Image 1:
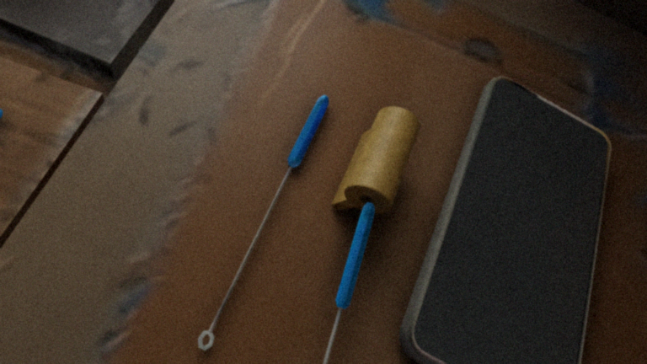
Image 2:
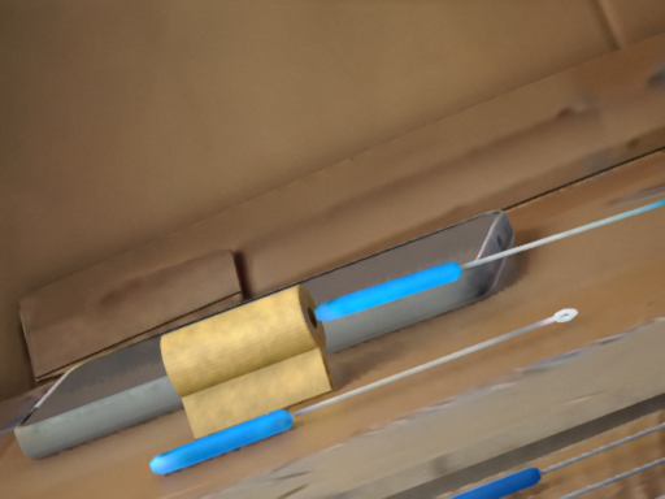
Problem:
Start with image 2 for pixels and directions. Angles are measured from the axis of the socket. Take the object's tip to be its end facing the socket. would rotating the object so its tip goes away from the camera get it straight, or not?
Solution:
yes

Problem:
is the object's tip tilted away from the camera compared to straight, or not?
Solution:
no

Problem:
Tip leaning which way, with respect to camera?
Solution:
Toward the camera.

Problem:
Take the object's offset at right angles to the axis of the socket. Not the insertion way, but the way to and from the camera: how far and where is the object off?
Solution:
2 mm too far from the camera

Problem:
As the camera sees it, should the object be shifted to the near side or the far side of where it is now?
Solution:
the near side

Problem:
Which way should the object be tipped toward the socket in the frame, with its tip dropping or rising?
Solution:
dropping

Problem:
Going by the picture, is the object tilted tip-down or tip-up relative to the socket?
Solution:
tip-up

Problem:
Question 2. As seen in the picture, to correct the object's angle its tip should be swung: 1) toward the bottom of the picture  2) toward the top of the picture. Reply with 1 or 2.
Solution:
1
